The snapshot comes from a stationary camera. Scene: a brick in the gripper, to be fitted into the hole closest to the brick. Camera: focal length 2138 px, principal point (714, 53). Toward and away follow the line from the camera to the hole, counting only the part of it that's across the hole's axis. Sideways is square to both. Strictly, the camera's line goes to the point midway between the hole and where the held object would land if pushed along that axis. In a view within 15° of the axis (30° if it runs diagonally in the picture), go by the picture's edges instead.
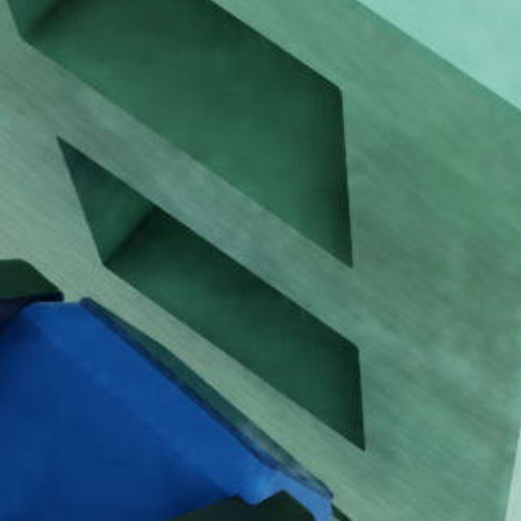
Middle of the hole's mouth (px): (219, 302)
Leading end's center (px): (214, 397)
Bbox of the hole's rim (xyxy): [54, 133, 365, 452]
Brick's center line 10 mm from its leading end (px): (146, 476)
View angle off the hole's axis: 78 degrees
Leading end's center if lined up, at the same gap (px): (165, 366)
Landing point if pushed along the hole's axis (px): (268, 332)

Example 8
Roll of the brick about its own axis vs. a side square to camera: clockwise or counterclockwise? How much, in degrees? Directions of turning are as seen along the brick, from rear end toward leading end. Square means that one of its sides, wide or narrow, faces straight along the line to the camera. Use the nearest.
Counterclockwise, 21 degrees

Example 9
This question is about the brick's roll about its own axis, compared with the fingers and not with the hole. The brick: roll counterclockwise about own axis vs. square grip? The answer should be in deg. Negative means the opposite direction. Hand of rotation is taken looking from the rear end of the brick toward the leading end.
6

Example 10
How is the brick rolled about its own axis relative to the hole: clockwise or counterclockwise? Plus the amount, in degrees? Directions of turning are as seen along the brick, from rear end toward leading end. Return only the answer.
Counterclockwise, 6 degrees

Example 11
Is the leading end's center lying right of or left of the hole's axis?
Right

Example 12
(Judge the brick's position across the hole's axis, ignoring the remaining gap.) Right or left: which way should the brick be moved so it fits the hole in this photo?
left

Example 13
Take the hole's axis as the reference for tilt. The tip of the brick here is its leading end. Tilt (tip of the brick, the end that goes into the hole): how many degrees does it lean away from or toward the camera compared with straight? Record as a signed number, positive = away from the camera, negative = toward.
-13°

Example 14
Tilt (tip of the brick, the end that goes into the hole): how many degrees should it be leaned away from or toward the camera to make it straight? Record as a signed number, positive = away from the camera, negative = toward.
13°

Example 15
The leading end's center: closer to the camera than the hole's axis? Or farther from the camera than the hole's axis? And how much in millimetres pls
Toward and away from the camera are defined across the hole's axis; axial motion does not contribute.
Closer, 3.4 mm

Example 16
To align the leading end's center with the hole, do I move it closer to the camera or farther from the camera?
Farther

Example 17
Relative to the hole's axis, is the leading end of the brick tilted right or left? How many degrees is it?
Right, 1 degree
